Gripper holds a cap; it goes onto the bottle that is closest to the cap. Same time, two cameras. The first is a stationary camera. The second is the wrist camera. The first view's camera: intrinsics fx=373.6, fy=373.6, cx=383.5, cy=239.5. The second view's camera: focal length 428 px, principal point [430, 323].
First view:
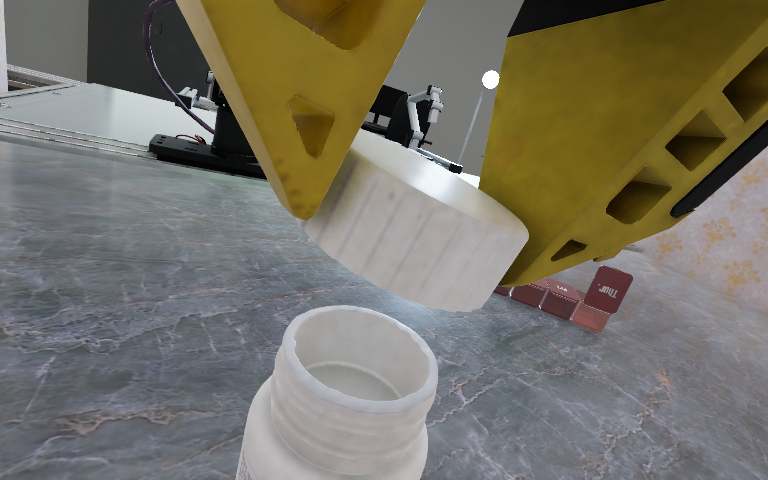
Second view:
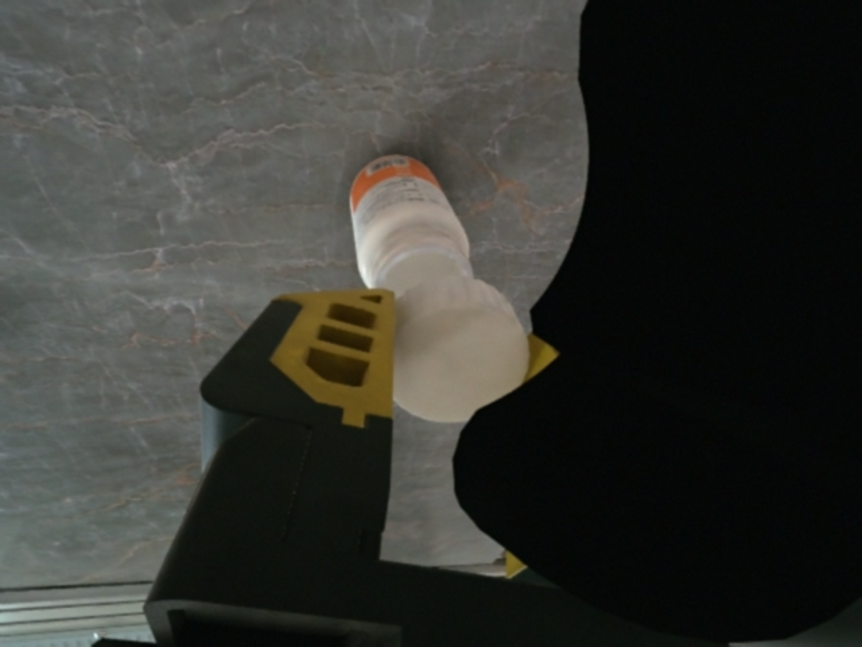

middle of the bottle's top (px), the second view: [425, 291]

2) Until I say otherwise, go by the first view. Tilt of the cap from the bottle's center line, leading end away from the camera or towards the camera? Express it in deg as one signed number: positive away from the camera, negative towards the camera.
1

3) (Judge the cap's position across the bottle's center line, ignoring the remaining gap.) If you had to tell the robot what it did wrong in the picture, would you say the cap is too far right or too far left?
I'd say it's too far left.
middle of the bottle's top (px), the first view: [363, 347]
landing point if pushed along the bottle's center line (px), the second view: [432, 288]
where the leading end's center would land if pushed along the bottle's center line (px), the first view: [357, 352]
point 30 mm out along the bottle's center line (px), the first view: [402, 224]

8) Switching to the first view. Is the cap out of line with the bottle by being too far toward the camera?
Yes

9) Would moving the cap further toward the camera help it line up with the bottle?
No
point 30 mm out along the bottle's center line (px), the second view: [443, 348]
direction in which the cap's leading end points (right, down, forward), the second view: [-0.08, -0.50, 0.86]

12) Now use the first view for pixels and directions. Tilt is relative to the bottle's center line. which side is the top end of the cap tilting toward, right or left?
right

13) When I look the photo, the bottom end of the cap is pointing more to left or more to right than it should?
left
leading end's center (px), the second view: [449, 338]
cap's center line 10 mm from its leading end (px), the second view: [453, 357]
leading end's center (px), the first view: [392, 240]
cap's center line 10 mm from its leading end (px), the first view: [417, 196]

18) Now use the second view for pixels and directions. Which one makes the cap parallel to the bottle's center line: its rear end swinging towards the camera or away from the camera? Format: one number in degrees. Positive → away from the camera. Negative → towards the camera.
10

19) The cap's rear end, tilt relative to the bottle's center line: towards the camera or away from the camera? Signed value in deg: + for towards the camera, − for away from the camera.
10
